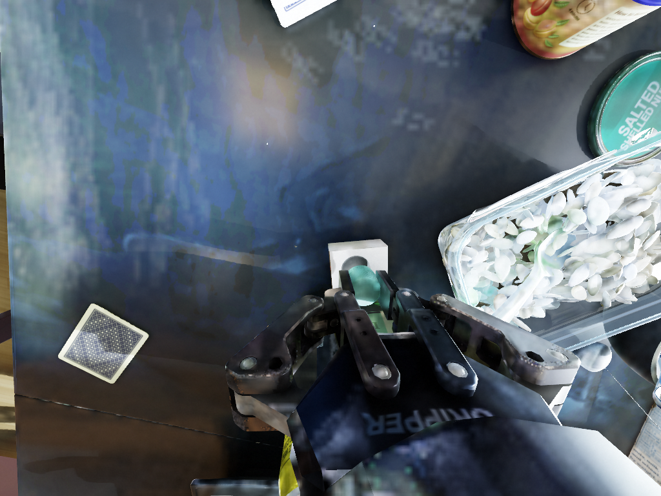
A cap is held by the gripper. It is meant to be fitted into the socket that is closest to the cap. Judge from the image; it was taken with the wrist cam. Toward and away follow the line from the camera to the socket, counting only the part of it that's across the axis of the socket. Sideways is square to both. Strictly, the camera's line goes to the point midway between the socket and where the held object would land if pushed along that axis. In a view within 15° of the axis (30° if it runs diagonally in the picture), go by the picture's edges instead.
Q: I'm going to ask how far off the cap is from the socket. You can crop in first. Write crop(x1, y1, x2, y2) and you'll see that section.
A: crop(310, 220, 410, 320)
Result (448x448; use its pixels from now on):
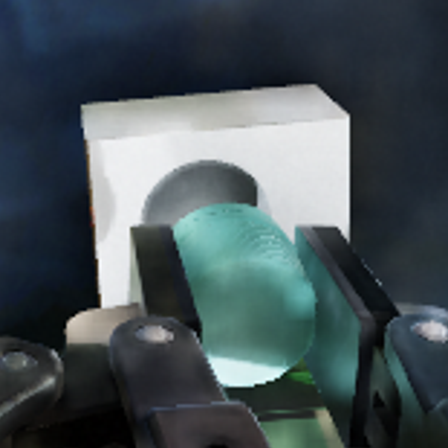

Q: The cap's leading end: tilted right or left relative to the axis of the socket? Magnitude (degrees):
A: right, 2°

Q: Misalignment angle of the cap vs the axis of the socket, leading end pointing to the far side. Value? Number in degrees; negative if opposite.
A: -5

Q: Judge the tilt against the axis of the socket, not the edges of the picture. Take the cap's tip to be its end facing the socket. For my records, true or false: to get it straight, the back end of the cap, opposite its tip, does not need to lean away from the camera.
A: True

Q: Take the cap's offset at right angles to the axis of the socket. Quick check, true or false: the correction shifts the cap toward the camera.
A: True

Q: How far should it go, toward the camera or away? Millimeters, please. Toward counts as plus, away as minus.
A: +1.6 mm
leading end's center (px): (224, 262)
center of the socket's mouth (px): (205, 222)
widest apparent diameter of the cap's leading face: 134 px
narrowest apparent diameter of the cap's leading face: 116 px
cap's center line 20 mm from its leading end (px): (244, 323)
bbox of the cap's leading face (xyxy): [157, 202, 290, 319]
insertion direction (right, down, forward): [-0.04, -0.29, 0.96]
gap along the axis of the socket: 1.62 cm
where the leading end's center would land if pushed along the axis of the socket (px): (210, 228)
